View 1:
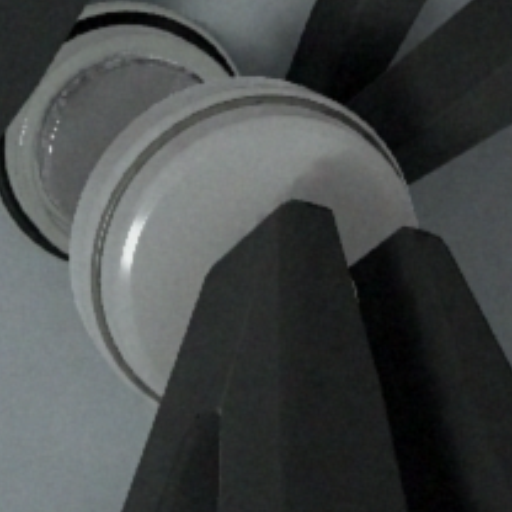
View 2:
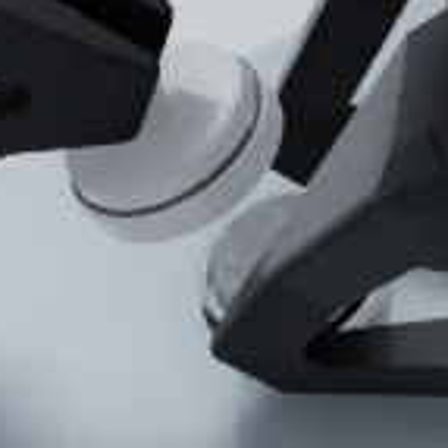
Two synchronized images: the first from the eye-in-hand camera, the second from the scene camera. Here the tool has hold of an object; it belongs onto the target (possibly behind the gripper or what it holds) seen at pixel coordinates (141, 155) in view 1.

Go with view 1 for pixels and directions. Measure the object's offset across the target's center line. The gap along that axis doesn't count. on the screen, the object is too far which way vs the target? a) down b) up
a

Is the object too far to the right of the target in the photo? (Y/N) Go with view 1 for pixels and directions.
Y
